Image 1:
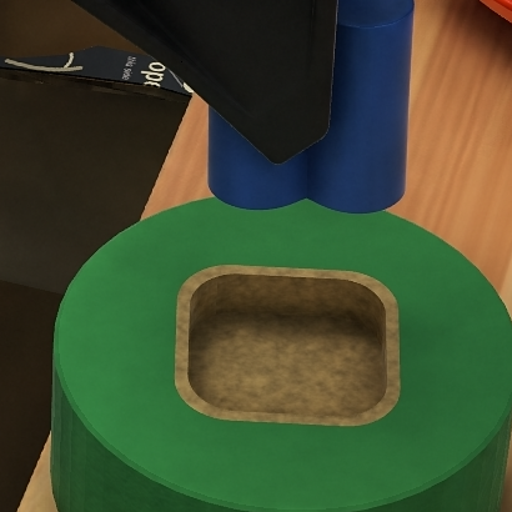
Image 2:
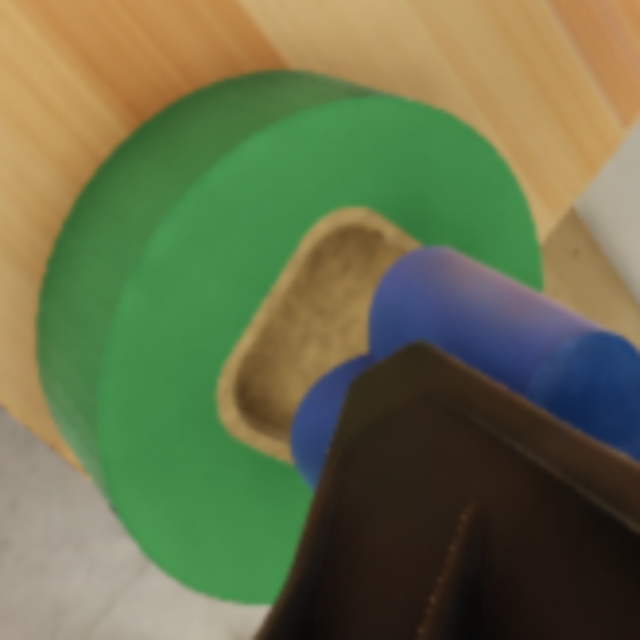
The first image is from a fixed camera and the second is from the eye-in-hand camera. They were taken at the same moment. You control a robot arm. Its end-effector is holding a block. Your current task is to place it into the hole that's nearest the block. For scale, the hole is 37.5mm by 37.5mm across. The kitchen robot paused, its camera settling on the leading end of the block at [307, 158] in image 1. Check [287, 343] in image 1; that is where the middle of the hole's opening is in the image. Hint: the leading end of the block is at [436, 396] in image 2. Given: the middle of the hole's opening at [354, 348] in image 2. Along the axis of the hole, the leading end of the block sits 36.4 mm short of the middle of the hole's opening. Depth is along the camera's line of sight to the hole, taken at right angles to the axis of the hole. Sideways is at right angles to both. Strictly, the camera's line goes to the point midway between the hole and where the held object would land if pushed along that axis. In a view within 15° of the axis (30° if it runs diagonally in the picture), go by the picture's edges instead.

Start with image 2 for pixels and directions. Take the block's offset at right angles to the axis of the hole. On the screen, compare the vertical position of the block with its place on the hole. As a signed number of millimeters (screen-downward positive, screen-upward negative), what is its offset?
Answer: -0.9 mm
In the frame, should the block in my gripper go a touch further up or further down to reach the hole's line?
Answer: down
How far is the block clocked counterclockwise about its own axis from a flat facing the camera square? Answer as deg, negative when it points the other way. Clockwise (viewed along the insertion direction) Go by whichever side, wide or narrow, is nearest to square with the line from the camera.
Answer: 4
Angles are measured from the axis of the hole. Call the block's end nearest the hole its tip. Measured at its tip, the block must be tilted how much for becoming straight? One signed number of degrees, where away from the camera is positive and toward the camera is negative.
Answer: -8°
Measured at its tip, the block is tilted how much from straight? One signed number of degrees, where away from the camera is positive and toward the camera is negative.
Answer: +8°
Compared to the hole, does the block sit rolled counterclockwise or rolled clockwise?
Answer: Clockwise
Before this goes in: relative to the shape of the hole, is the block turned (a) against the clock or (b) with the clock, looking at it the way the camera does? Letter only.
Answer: b
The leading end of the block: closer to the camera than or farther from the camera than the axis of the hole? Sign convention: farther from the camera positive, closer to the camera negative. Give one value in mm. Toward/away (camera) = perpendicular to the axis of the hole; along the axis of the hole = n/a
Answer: -11.5
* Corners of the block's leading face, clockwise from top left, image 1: [214, 103], [406, 110], [405, 216], [204, 209]
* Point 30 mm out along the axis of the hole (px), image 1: [297, 225]
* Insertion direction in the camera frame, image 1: [-0.05, 0.73, 0.68]
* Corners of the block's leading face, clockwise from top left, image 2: [418, 220], [583, 344], [454, 567], [261, 458]
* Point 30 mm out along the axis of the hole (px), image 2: [455, 417]
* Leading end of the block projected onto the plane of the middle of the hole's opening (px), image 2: [313, 313]
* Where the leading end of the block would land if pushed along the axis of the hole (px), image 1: [295, 302]
